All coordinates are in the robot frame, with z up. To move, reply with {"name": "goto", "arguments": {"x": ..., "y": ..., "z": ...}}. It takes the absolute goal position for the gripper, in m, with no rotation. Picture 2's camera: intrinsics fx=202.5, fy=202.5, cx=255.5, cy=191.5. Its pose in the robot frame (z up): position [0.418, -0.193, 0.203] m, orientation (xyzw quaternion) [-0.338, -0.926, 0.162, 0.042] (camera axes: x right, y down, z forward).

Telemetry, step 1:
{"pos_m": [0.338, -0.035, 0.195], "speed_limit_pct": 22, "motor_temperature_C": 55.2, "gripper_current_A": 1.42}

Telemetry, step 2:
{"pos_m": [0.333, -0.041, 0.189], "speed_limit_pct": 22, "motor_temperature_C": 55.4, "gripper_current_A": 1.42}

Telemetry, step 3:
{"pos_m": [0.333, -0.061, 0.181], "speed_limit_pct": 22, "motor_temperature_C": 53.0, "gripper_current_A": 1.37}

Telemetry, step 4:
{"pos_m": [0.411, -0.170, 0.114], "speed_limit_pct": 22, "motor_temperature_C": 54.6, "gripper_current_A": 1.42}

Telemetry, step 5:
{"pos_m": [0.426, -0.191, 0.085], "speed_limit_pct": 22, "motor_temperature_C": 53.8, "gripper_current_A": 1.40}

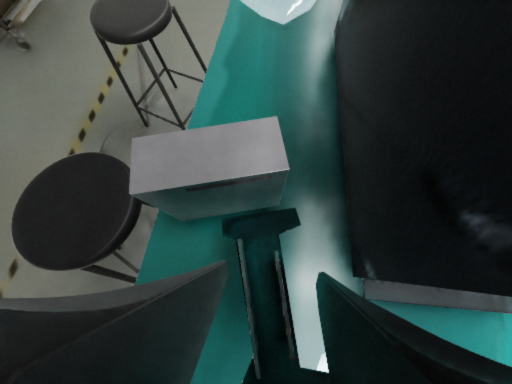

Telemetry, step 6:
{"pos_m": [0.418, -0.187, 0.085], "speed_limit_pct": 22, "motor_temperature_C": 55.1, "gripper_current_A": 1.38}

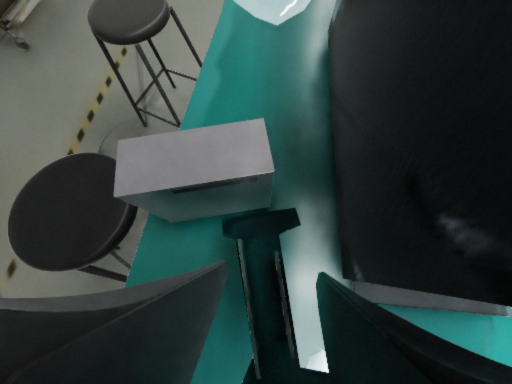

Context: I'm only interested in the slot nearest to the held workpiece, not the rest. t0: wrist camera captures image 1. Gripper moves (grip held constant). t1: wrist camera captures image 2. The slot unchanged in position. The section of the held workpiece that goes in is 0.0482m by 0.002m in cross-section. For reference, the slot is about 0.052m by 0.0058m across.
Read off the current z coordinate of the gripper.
0.085 m
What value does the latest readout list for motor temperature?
55.1 C
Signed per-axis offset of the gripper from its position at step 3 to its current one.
[0.085, -0.126, -0.096]
